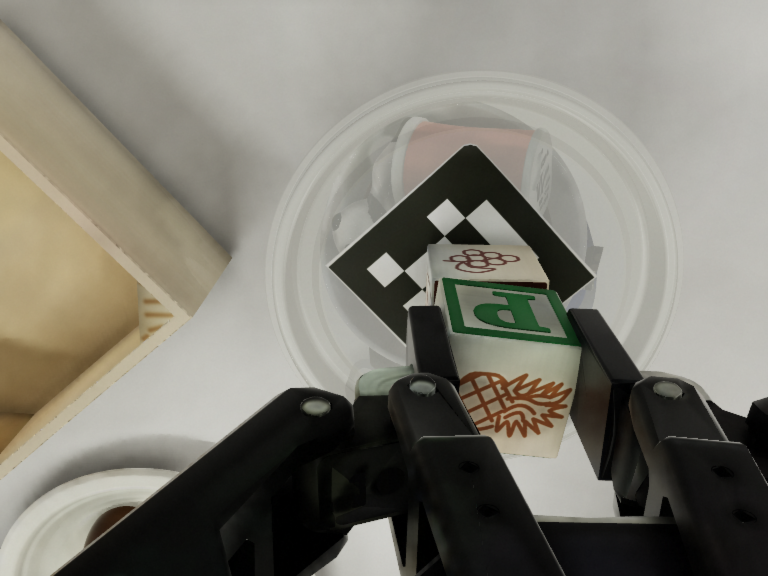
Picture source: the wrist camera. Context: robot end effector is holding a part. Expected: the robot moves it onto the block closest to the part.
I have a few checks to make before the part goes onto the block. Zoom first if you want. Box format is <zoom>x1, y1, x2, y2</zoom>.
<zoom>400, 210, 610, 420</zoom>
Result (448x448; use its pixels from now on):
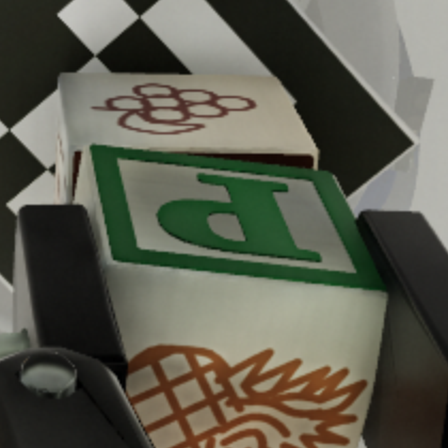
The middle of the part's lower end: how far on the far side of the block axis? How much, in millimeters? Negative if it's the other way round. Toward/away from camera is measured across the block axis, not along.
-0.6
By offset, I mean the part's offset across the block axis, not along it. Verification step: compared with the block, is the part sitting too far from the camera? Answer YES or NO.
NO
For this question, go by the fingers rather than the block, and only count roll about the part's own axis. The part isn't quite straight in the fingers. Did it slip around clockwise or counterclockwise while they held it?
It slipped around clockwise, 6 degrees.
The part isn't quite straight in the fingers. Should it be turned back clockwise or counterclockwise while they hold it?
It should be turned back counterclockwise, 6 degrees.
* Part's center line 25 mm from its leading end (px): (219, 380)
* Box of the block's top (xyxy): [58, 144, 322, 375]
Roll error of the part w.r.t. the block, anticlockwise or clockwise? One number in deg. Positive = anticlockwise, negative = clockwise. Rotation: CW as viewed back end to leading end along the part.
-7
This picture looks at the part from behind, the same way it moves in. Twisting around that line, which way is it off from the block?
Clockwise.
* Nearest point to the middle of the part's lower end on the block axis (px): (188, 271)
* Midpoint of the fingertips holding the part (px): (212, 287)
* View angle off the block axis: 25 degrees
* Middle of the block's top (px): (186, 263)
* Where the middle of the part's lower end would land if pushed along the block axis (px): (183, 258)
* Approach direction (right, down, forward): [0.02, -0.36, 0.93]
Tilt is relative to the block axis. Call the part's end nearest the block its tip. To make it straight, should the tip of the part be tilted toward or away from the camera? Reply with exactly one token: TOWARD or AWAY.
AWAY
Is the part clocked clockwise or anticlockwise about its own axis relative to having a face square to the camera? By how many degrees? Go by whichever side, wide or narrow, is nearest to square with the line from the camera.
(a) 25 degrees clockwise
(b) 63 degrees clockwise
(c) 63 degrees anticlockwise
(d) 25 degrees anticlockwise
a
